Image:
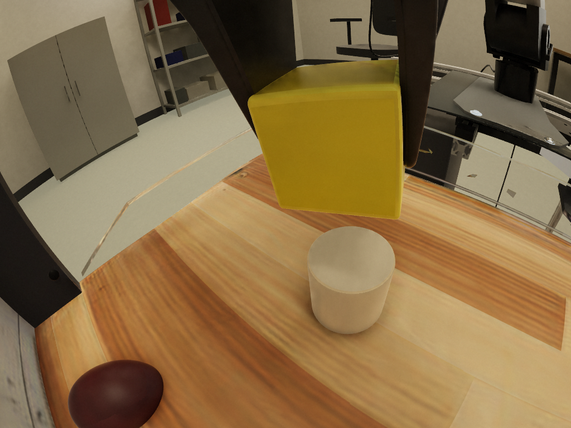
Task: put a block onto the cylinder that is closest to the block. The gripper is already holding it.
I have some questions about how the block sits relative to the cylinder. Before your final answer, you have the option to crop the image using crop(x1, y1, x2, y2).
crop(170, 0, 520, 350)
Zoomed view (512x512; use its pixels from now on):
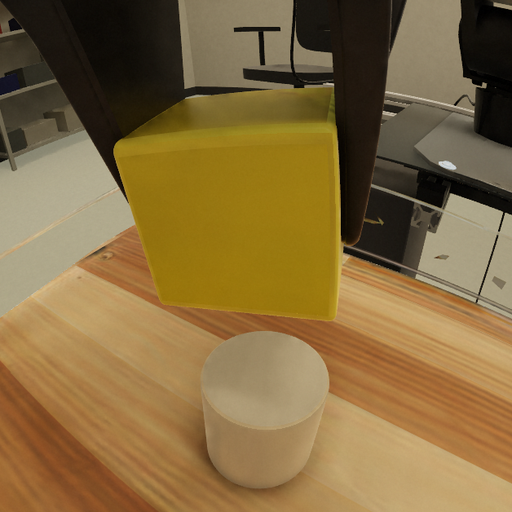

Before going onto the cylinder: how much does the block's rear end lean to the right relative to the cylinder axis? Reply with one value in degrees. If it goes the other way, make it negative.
-6

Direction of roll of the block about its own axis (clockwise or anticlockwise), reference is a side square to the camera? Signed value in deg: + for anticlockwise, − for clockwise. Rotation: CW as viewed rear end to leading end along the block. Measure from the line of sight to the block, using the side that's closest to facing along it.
-16

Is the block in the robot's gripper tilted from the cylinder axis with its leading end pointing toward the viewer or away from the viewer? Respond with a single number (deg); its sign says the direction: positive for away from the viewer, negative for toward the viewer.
2

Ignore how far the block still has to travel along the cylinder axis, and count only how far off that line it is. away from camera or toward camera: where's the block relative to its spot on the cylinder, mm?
away from camera, 4 mm
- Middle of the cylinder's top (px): (265, 373)
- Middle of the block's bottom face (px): (262, 263)
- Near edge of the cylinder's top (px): (261, 428)
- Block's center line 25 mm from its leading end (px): (243, 130)
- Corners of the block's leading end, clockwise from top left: (213, 223), (345, 227), (335, 326), (159, 308)
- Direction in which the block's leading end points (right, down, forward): [0.23, 0.74, 0.63]
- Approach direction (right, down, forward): [0.13, 0.76, 0.63]
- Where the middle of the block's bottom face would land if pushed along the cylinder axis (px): (259, 360)
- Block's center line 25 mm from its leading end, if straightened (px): (260, 128)
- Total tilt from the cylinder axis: 6 degrees
